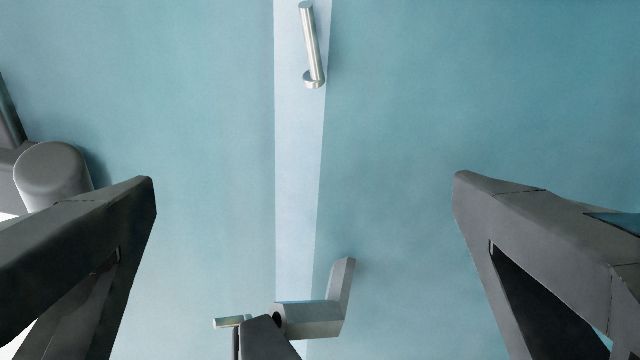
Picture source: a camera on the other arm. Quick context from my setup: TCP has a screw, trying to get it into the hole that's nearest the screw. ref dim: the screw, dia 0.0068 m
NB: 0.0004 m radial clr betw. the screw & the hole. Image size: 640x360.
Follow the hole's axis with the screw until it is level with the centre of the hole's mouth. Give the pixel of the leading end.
[276, 321]

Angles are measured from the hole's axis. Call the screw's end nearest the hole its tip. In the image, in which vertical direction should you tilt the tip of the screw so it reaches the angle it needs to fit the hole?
Down

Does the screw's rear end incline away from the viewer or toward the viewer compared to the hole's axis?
Away

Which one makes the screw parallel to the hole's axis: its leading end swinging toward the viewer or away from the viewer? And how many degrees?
Away, 14°

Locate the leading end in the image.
[251, 322]

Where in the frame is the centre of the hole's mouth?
[276, 321]

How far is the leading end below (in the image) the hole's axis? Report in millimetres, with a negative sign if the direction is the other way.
0

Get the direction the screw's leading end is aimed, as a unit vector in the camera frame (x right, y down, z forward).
[0.93, -0.05, 0.37]

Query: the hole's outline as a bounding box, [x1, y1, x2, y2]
[271, 311, 281, 331]
